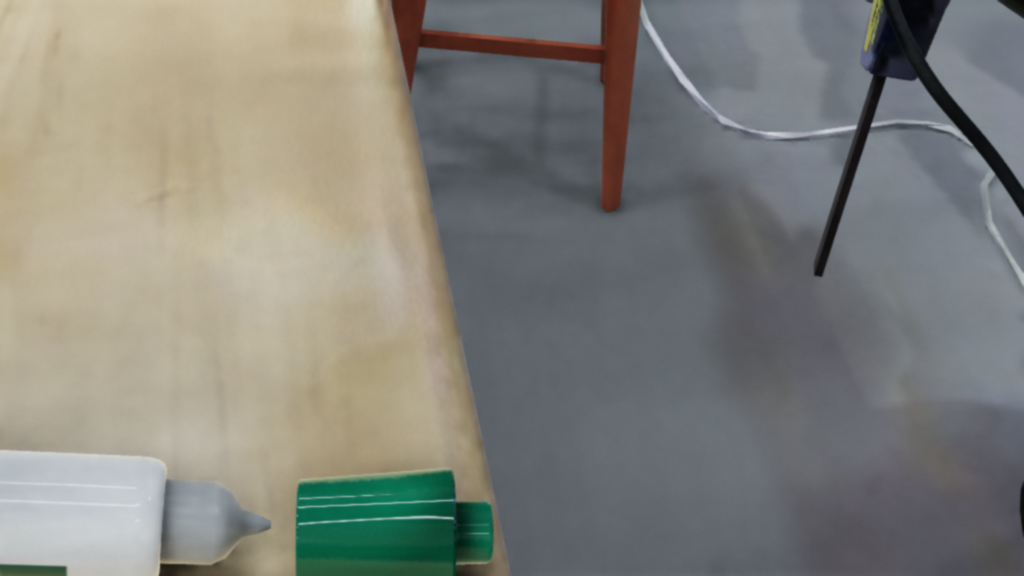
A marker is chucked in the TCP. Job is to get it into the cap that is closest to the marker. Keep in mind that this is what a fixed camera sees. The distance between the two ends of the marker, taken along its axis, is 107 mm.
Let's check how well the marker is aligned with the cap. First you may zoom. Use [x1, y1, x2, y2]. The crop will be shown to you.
[0, 86, 490, 576]
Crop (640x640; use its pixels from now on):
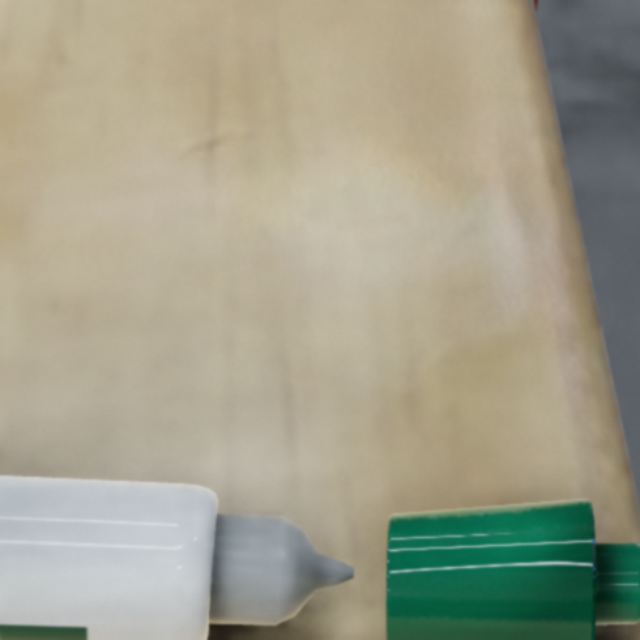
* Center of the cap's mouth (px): [388, 584]
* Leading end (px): [353, 573]
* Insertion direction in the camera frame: [0.99, 0.01, 0.11]
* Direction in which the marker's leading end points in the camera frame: [0.98, 0.07, 0.21]
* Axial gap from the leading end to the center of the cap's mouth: 4 mm
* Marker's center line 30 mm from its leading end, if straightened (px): [70, 574]
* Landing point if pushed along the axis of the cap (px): [389, 572]

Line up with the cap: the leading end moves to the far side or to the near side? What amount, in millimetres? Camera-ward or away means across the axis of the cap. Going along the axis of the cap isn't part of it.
Unclear from this view: somewhere between 16 mm to the near side and 1 mm to the far side. I'd look again from closer, or from another side.

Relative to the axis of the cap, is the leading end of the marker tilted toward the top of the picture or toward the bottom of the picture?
Down

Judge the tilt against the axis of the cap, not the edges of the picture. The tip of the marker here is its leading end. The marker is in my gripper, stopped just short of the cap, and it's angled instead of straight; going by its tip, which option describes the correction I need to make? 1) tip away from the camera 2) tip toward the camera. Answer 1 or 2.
2

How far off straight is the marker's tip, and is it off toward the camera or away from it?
6°, away from the camera

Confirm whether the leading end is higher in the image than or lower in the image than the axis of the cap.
Higher

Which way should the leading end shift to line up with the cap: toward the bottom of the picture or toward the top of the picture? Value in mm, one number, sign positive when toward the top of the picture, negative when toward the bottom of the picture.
-1
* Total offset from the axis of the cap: 3 mm
